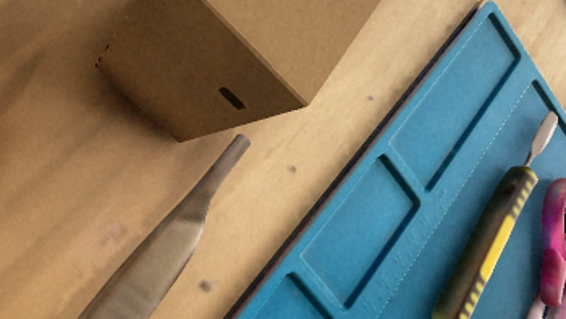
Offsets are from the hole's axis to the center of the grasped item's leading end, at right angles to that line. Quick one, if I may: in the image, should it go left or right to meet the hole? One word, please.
left
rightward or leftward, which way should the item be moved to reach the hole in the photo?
leftward
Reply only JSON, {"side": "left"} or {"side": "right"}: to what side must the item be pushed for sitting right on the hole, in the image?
{"side": "left"}
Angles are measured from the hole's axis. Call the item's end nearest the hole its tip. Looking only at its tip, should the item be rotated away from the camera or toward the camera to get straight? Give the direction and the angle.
Away from the camera, 7°
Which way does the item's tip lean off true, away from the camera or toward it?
Toward
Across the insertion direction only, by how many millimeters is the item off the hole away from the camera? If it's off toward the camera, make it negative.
+3.0 mm
